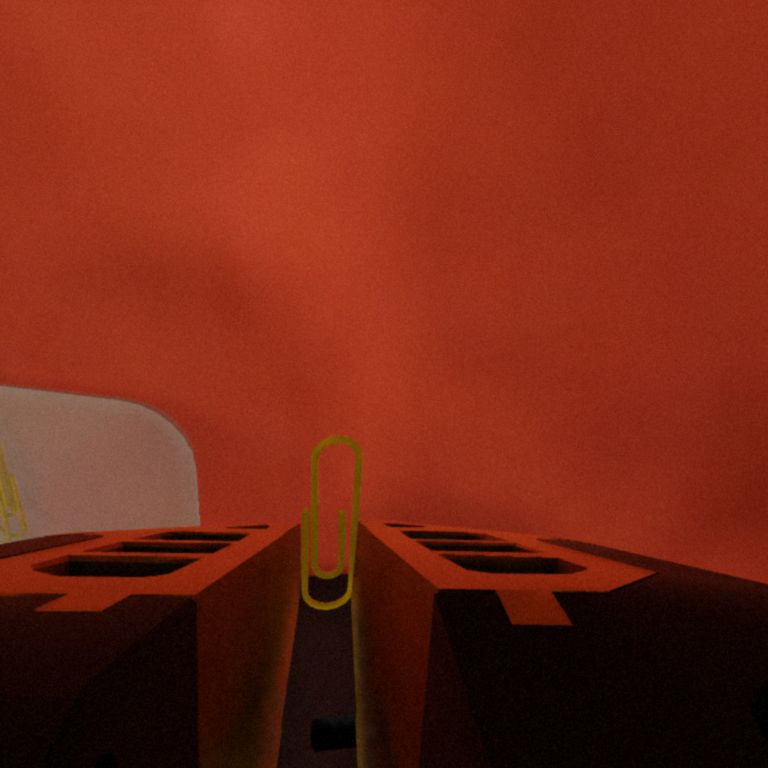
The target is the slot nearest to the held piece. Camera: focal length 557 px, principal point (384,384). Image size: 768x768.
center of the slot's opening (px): (346,731)
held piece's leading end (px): (327,608)
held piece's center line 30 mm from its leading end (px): (330,464)
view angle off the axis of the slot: 30.9°
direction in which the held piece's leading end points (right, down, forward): [-0.06, 0.90, 0.44]
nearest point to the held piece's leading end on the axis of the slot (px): (355,611)
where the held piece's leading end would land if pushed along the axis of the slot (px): (322,729)

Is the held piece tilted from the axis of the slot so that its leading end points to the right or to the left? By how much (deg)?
right, 0.8°

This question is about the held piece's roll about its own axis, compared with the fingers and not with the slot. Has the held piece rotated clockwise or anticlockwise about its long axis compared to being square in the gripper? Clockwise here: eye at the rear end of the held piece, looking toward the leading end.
anticlockwise

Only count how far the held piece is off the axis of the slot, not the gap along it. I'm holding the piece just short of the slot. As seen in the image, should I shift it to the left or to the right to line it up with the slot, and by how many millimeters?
To the right, 5 mm

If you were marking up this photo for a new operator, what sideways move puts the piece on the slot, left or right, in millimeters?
Right, 5 mm

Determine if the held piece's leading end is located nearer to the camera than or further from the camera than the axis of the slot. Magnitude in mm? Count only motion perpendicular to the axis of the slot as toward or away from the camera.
0 mm

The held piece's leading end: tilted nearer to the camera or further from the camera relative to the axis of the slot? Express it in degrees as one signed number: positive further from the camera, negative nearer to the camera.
-1.0
